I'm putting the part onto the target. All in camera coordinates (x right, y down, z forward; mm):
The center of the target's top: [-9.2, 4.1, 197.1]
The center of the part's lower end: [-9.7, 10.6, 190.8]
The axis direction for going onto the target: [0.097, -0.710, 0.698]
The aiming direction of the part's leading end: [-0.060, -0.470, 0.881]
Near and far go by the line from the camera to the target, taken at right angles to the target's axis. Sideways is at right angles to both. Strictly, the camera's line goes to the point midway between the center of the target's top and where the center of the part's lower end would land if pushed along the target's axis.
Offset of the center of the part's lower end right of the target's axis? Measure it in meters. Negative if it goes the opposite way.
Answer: 0.0004
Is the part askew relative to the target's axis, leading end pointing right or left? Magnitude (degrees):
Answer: 6° left
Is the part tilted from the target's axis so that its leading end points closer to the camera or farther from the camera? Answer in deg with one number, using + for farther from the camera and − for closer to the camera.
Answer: 19
